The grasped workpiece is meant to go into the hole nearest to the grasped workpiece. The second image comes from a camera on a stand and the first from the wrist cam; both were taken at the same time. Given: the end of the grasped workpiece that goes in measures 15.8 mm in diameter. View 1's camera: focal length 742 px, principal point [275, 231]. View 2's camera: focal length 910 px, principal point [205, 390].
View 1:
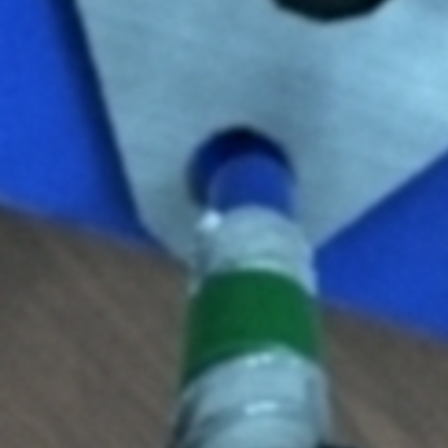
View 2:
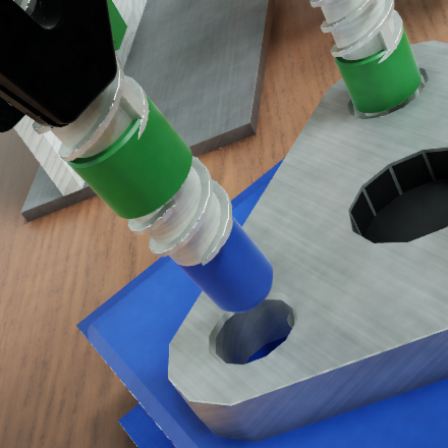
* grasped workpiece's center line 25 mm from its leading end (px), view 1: [252, 261]
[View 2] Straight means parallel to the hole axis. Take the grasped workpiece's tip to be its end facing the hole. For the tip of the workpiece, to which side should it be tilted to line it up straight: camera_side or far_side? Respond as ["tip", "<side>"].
["tip", "camera_side"]
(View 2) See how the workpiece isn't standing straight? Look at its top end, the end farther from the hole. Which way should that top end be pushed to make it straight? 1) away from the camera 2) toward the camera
1
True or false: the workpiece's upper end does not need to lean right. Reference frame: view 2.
false
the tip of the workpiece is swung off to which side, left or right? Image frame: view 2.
right
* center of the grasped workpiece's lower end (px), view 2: [249, 290]
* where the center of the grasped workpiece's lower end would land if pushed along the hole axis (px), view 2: [267, 319]
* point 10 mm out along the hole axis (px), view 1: [239, 198]
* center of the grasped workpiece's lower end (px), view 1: [252, 182]
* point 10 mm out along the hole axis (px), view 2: [233, 299]
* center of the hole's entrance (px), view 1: [240, 178]
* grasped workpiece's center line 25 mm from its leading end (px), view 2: [189, 223]
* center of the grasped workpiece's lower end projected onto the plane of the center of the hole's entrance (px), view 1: [253, 163]
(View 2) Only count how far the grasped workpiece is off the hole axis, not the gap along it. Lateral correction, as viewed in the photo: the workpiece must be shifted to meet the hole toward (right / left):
Left
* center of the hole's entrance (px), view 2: [251, 327]
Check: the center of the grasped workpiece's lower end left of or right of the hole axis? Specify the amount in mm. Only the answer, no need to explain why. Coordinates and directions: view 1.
2.4 mm right
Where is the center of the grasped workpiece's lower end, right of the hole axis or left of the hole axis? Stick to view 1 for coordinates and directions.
right
